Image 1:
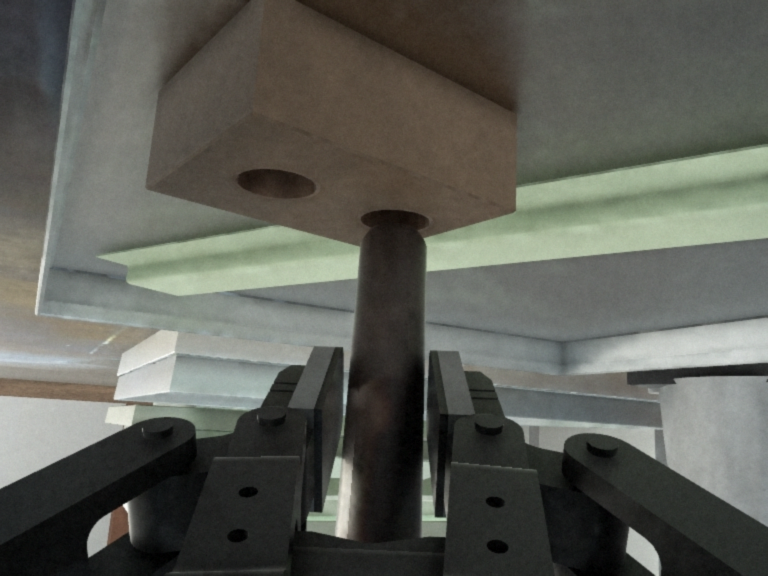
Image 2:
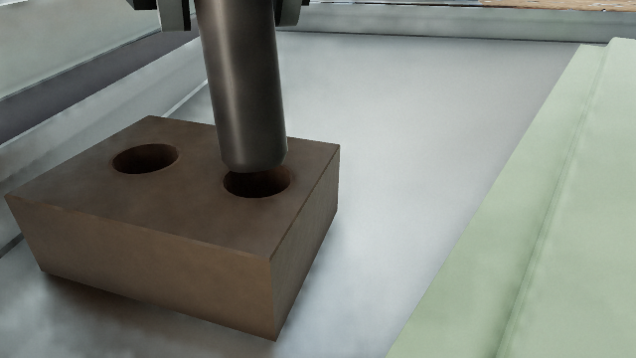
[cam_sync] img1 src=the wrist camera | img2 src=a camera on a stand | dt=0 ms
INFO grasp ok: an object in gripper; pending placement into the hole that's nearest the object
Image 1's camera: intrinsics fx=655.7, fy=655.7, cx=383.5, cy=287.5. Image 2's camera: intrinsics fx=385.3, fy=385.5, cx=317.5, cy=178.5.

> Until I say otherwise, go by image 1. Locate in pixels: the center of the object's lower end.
[393, 237]
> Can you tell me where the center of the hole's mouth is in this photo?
[395, 221]
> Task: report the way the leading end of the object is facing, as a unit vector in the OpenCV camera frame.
[0.05, -0.89, 0.46]
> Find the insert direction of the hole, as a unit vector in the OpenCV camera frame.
[0.05, -0.98, 0.21]
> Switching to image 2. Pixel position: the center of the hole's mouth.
[257, 178]
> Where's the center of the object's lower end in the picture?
[256, 164]
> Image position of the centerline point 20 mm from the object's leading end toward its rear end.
[245, 89]
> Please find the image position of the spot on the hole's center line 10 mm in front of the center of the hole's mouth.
[255, 146]
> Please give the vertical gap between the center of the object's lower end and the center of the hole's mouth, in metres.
0.005
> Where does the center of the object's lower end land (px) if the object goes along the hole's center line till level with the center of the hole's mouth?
[257, 178]
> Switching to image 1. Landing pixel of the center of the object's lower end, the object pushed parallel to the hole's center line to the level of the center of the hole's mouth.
[394, 221]
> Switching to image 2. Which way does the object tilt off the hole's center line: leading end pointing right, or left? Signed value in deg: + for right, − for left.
2.9
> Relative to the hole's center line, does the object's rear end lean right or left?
left
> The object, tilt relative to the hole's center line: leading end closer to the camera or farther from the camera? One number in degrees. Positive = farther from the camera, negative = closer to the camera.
-14.8
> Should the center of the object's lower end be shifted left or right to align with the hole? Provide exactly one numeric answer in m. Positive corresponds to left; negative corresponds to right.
0.000
